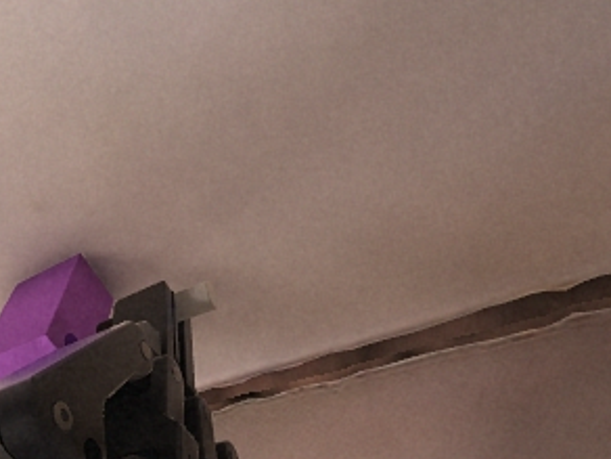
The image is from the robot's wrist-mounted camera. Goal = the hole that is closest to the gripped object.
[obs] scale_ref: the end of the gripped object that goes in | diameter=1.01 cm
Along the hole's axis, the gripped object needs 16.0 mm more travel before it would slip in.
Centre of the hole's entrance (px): (73, 346)
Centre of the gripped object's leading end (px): (103, 335)
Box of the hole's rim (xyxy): [64, 333, 81, 359]
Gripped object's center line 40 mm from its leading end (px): (199, 297)
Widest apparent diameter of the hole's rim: 28 px
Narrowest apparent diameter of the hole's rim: 15 px
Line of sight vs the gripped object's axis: 62°
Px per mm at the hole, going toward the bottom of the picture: 2.5
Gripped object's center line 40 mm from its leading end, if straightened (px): (198, 297)
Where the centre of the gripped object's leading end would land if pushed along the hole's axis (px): (69, 348)
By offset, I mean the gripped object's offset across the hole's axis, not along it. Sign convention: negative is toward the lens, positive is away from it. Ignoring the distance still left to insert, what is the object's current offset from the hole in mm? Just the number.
-3.2
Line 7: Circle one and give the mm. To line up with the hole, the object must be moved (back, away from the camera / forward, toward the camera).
Back, away from the camera, 3.2 mm
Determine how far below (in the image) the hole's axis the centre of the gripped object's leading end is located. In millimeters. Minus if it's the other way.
0.4
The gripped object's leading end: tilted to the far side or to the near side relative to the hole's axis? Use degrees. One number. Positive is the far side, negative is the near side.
0
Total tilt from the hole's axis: 1°
